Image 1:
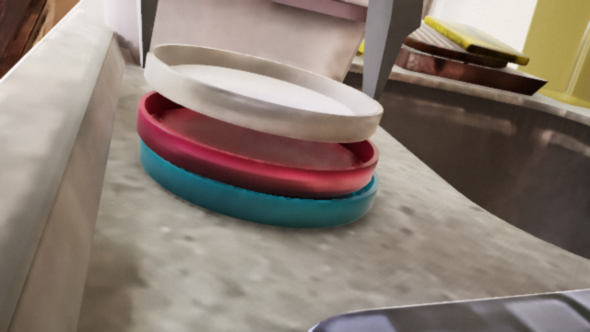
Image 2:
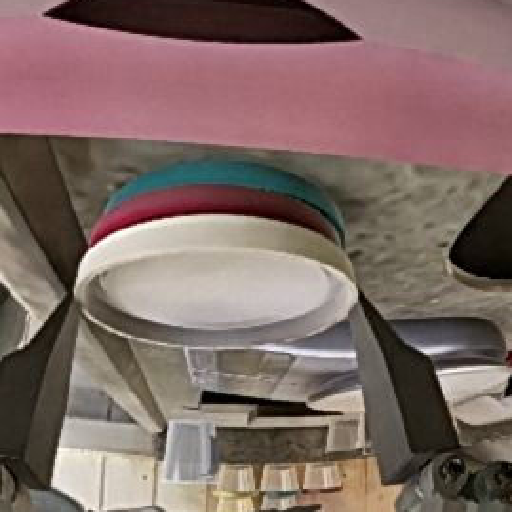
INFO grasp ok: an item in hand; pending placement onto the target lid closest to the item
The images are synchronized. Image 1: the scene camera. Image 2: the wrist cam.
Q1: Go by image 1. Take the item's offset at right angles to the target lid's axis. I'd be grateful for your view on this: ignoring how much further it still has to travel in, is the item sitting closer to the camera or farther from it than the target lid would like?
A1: farther

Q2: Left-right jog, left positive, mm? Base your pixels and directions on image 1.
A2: -2 mm

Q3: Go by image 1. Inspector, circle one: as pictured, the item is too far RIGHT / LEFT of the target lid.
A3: Left

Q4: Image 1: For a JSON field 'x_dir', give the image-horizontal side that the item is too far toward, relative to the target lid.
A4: left
